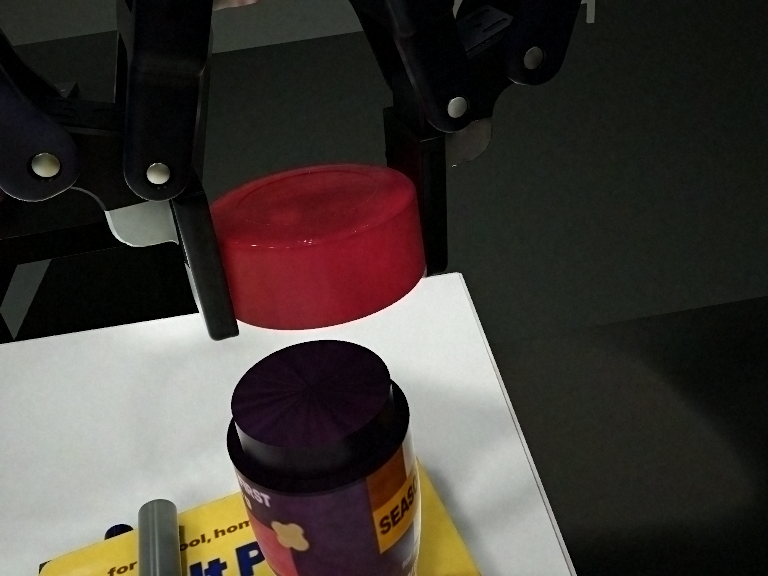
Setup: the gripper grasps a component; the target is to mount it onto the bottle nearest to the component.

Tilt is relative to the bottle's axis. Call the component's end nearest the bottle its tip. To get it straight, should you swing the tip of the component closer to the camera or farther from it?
farther
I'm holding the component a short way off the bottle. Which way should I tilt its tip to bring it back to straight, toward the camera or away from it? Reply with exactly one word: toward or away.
away
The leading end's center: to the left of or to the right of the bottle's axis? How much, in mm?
8.7 mm right
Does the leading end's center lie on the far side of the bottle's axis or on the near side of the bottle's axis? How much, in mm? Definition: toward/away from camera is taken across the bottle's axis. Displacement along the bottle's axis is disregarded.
1.4 mm to the far side
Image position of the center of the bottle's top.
(310, 388)
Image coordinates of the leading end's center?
(323, 276)
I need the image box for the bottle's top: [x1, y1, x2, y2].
[230, 339, 391, 448]
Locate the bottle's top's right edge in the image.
(390, 371)
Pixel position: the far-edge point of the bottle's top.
(302, 341)
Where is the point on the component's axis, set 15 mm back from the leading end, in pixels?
(311, 218)
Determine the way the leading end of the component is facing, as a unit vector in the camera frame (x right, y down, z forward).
[0.14, 0.88, 0.46]
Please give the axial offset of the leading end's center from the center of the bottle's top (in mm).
32.1
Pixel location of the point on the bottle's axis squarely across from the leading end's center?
(288, 286)
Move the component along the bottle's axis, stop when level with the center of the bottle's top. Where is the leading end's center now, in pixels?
(342, 378)
